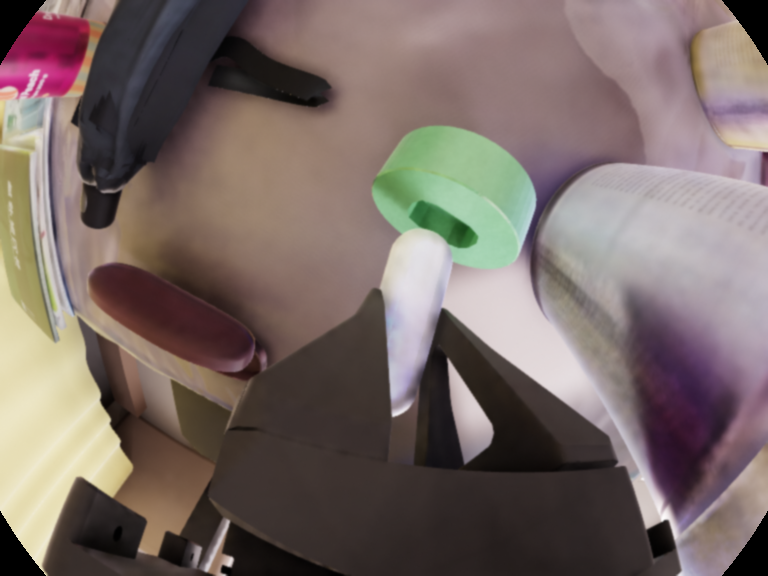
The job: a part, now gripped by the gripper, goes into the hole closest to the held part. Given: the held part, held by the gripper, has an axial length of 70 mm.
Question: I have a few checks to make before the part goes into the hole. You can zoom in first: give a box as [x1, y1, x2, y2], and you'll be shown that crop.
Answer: [270, 140, 550, 420]
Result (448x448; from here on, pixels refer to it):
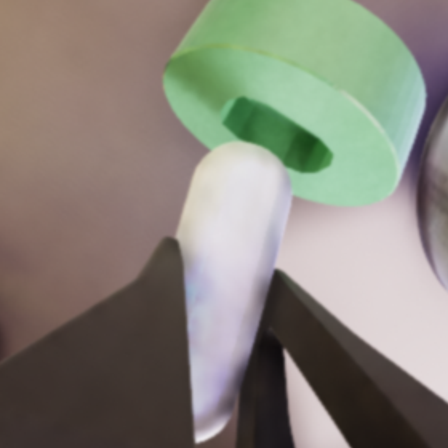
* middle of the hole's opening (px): (275, 137)
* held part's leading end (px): (252, 147)
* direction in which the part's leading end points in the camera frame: [0.27, -0.96, 0.10]
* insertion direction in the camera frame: [0.47, -0.86, 0.19]
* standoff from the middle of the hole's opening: 5 mm
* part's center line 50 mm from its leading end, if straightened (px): (148, 340)
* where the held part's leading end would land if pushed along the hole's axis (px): (261, 131)
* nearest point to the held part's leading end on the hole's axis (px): (266, 153)
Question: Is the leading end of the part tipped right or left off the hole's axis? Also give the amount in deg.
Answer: left, 13°
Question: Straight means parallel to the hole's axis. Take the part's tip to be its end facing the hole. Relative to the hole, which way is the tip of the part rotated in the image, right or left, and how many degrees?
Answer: Left, 13 degrees
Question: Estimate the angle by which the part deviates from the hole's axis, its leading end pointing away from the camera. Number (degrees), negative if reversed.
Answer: -6
